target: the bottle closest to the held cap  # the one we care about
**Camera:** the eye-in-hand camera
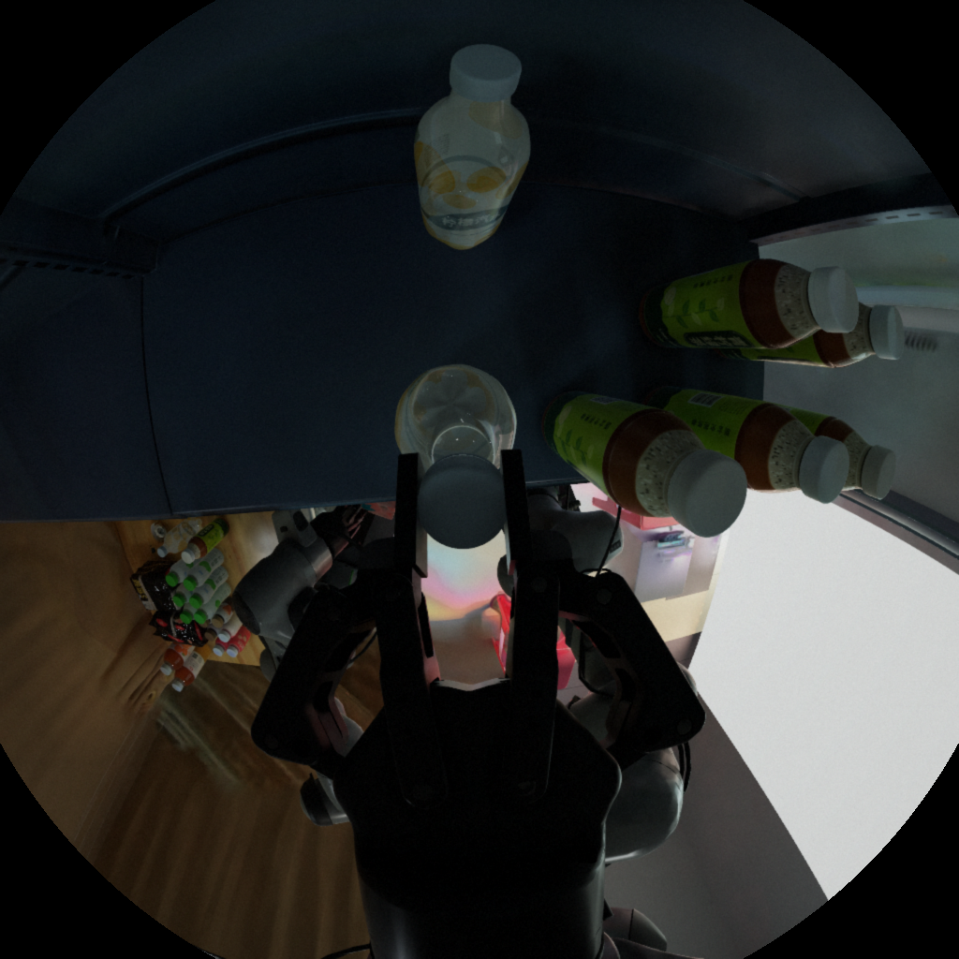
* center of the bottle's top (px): (462, 456)
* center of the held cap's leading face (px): (463, 493)
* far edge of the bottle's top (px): (467, 487)
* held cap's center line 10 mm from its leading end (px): (462, 504)
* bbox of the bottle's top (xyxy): [428, 423, 495, 487]
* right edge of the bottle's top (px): (495, 450)
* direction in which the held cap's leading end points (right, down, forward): [-0.03, -0.30, 0.95]
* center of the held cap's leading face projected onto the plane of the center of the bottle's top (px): (461, 484)

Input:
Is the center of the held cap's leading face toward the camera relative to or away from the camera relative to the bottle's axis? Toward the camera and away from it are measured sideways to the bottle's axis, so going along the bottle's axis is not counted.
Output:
away

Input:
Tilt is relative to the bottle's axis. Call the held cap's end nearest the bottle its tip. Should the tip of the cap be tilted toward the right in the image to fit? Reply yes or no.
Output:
no

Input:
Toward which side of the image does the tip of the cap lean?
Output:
Right
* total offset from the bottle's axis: 11.1 mm
